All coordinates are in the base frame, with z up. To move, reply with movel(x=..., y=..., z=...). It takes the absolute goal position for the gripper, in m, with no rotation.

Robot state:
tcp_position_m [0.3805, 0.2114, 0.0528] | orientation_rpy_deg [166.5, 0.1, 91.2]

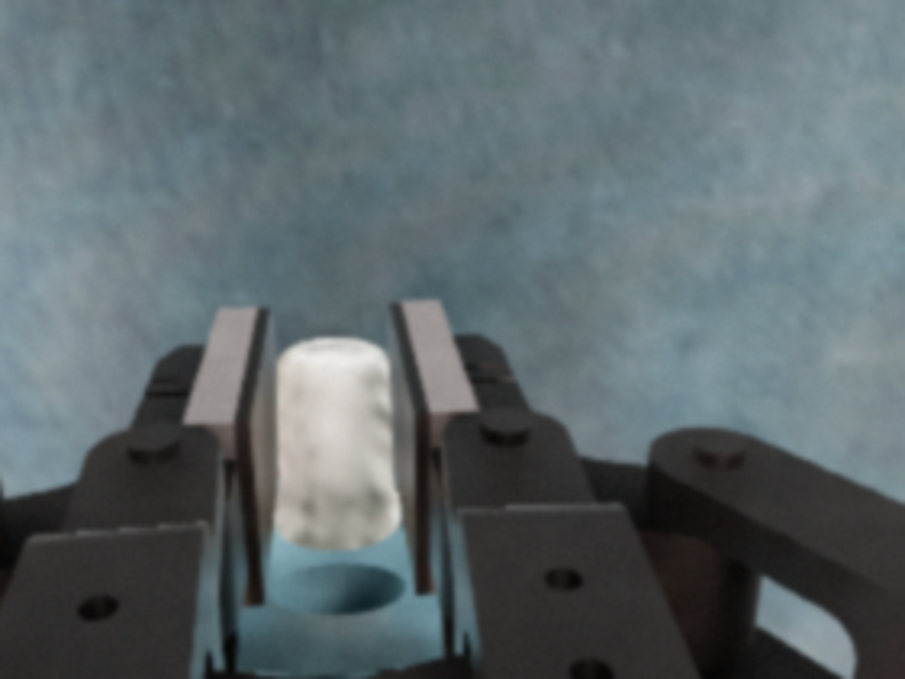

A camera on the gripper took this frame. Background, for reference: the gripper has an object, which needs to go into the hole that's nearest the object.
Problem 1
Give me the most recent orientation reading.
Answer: [166.5, 0.1, 91.2]
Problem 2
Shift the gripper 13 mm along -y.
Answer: movel(x=0.3805, y=0.1984, z=0.0528)
